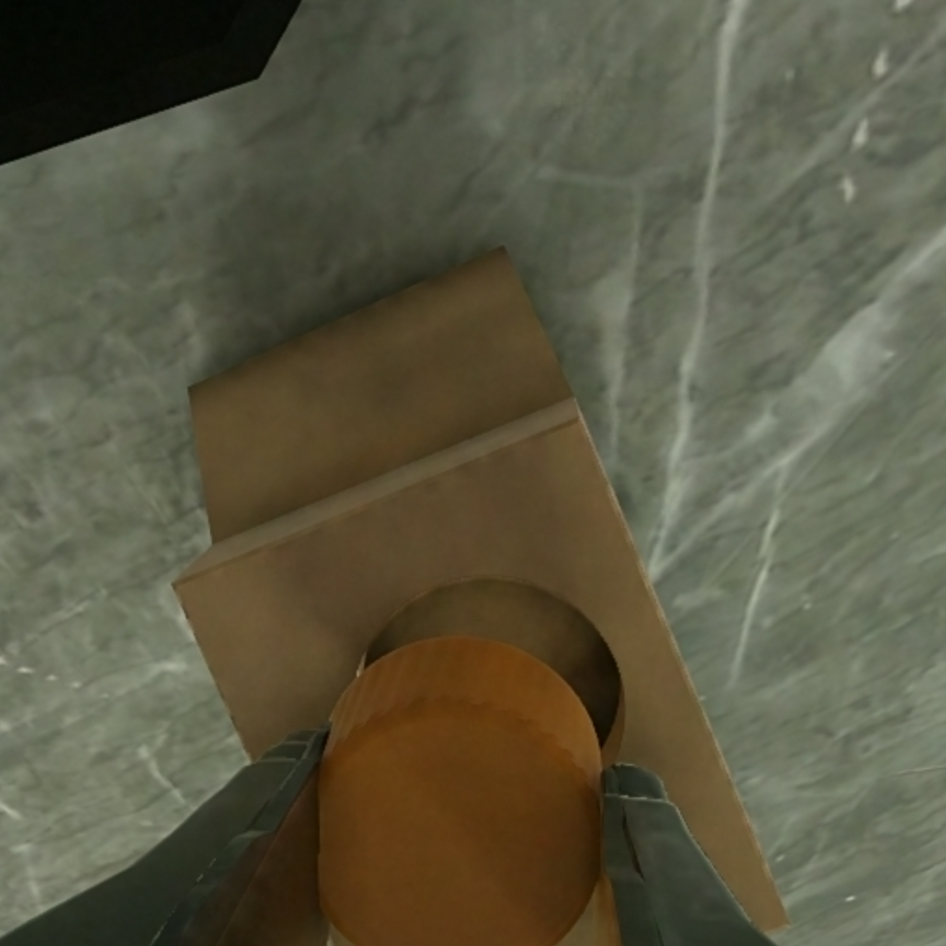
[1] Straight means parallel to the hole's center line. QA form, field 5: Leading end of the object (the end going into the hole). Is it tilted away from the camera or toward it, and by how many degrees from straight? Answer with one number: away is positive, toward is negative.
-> -4.8°
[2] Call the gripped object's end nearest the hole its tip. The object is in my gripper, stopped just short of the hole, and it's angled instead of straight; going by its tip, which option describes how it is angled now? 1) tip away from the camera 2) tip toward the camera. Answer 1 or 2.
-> 2
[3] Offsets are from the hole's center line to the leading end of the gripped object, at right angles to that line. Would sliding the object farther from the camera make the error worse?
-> Yes
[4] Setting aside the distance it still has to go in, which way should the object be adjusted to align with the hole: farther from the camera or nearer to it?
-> Nearer
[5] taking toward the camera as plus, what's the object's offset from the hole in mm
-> -2.9 mm
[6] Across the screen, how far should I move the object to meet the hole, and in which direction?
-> 2.2 mm to the right
